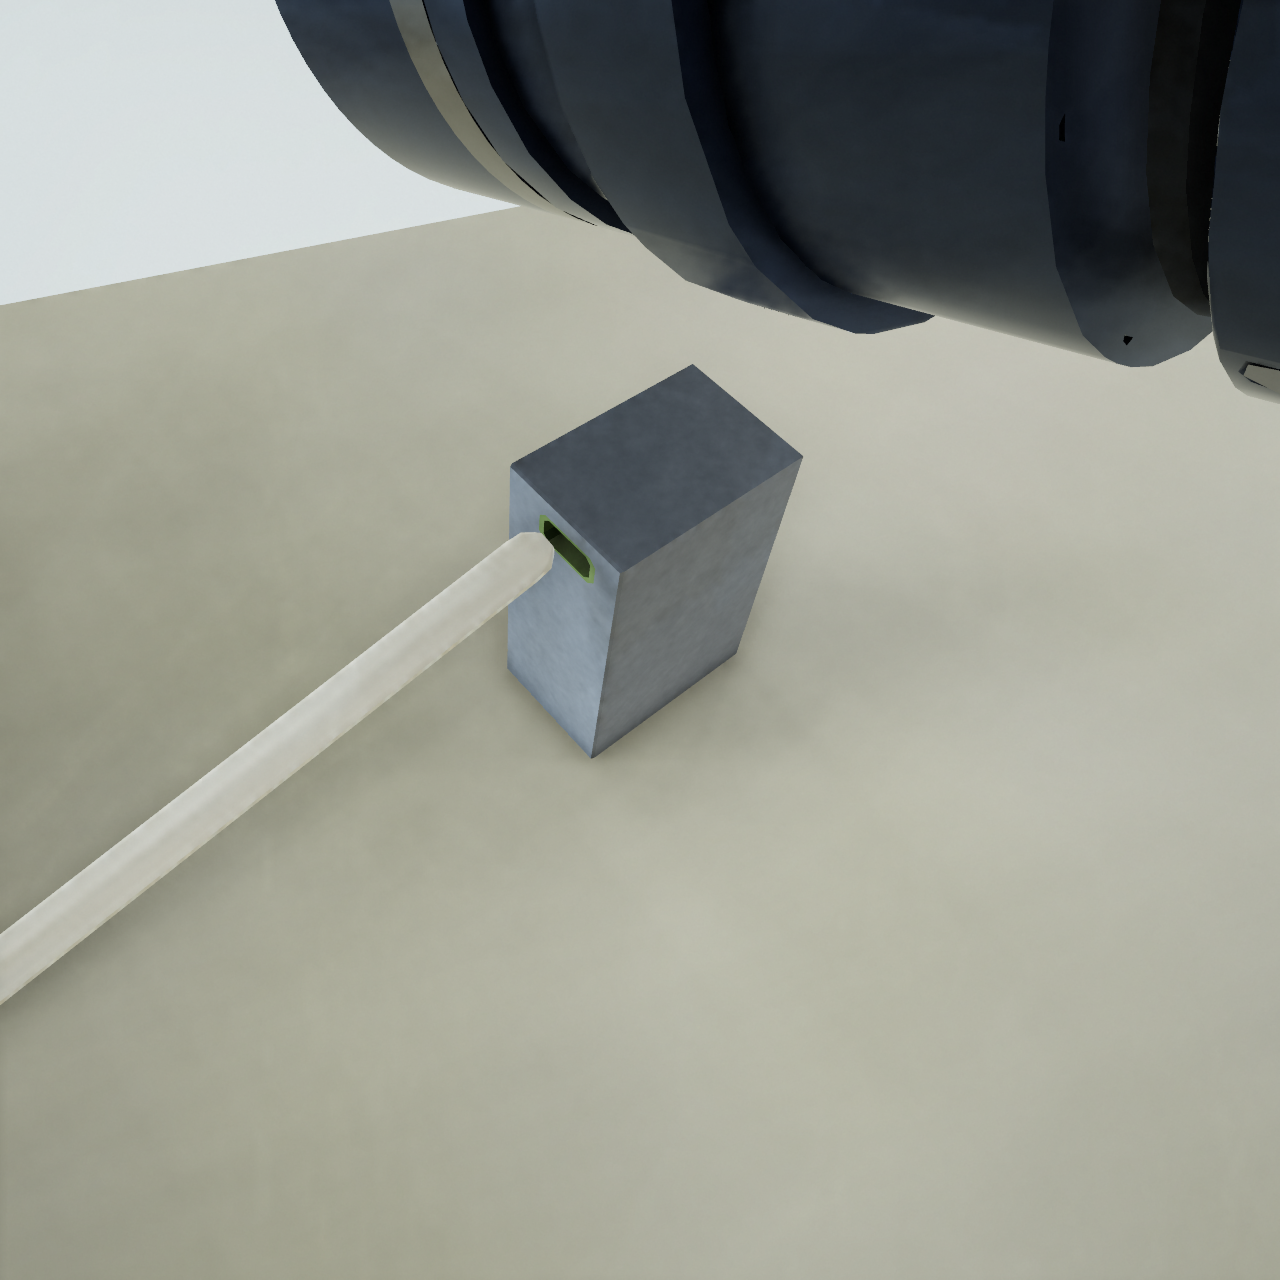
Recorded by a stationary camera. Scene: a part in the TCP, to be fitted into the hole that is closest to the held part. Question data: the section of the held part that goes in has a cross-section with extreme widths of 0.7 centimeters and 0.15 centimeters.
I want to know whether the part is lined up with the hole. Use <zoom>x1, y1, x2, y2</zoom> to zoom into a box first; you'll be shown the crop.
<zoom>380, 380, 650, 650</zoom>
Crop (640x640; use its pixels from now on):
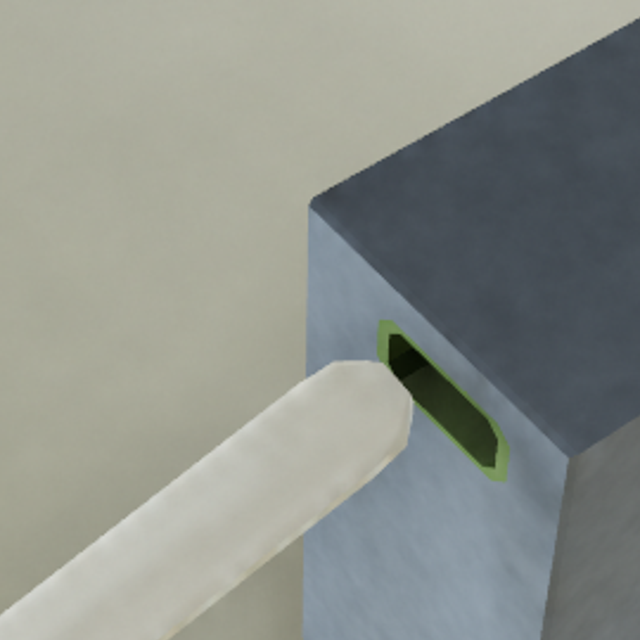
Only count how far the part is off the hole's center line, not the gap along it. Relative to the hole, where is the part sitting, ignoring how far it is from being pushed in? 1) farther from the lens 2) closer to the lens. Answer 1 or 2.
2
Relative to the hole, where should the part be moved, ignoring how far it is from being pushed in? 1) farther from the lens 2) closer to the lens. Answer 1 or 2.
1
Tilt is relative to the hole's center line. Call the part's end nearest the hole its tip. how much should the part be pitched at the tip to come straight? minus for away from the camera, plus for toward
-15.9°
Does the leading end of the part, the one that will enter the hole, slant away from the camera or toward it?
toward
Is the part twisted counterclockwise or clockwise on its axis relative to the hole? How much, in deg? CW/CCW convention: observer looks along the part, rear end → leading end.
4.9 degrees clockwise
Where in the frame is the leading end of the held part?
(397, 382)
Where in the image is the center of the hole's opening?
(441, 400)
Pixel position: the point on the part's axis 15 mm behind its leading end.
(189, 545)
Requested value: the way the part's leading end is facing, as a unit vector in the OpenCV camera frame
[0.76, -0.62, 0.16]
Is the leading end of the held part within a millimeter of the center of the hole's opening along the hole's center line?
no
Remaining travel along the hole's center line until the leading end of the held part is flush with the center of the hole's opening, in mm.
4.3 mm
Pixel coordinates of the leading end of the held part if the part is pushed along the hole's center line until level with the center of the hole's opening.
(455, 347)
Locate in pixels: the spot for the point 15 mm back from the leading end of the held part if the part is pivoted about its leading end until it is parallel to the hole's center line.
(183, 511)
